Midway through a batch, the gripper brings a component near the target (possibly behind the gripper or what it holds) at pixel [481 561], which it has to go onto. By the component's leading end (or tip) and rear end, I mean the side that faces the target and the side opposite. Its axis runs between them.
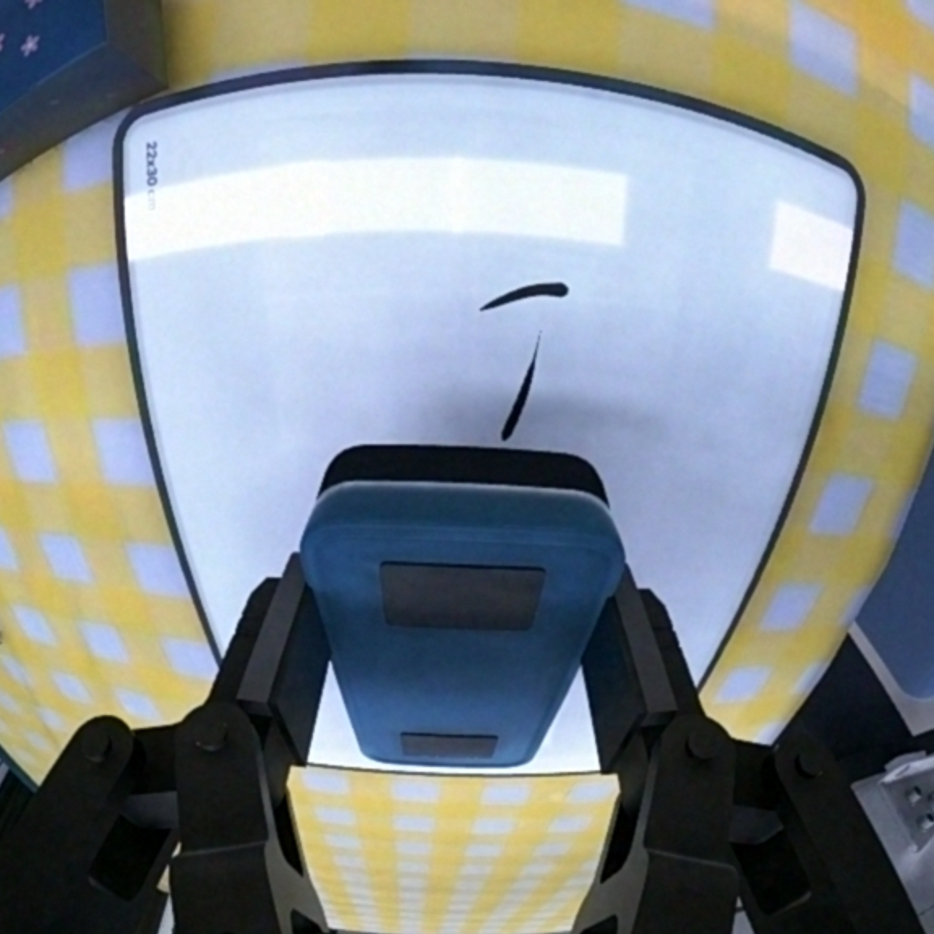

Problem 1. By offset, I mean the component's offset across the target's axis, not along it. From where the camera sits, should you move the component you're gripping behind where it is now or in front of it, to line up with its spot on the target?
Behind
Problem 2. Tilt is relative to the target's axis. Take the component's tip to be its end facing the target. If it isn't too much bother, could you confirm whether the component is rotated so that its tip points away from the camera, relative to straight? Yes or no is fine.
No
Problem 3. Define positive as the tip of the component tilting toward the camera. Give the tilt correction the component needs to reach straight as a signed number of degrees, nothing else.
-11
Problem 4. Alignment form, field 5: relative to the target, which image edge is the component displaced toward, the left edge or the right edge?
Left edge
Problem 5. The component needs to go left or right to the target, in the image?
Right
